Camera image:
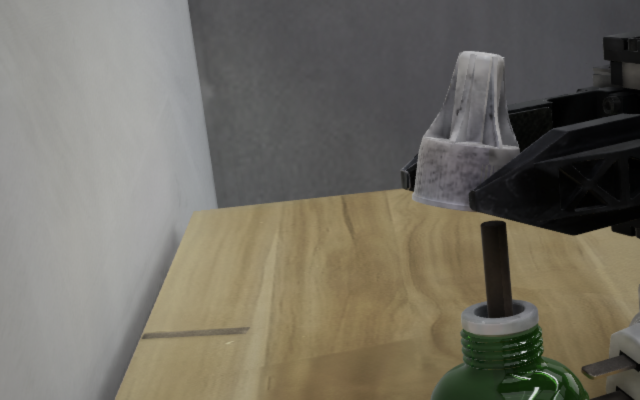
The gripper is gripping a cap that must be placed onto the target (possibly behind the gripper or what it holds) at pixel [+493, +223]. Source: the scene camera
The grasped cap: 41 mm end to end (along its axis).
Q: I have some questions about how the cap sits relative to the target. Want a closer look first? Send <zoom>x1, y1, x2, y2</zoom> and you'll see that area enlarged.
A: <zoom>360, 100, 530, 270</zoom>
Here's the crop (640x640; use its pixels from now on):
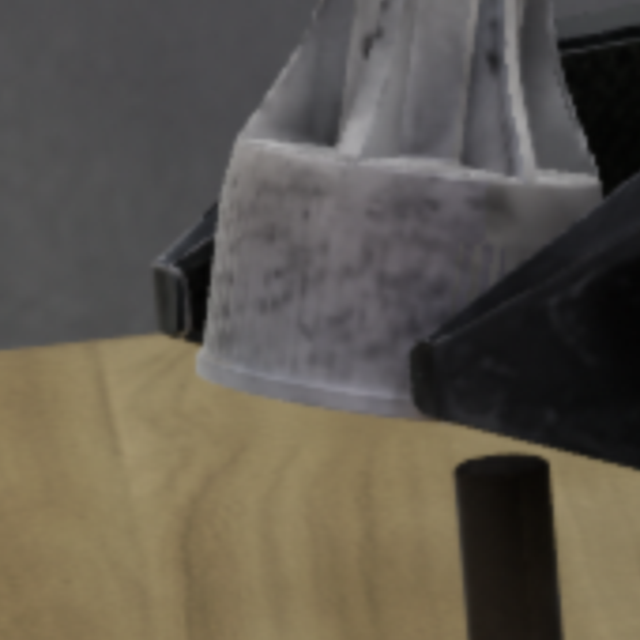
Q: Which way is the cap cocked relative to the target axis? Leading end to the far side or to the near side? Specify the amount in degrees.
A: near side, 6°
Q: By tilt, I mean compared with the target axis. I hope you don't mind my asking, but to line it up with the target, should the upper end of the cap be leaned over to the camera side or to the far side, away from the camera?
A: Camera side
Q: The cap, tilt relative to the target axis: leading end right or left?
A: left
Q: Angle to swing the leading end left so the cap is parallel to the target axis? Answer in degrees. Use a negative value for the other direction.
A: -12
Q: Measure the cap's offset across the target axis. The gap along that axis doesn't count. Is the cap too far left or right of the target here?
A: left
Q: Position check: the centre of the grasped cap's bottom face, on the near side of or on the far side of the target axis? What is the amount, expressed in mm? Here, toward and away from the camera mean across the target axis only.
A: near side, 2.5 mm
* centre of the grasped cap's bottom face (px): (389, 395)
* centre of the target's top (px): (501, 464)
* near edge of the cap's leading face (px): (394, 419)
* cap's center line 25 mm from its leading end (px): (432, 48)
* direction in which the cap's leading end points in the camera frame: [-0.11, 0.99, 0.12]
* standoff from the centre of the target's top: 6.4 mm
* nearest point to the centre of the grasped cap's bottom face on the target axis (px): (493, 378)
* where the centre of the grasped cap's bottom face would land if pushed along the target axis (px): (397, 481)
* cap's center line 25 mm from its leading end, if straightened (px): (357, 51)
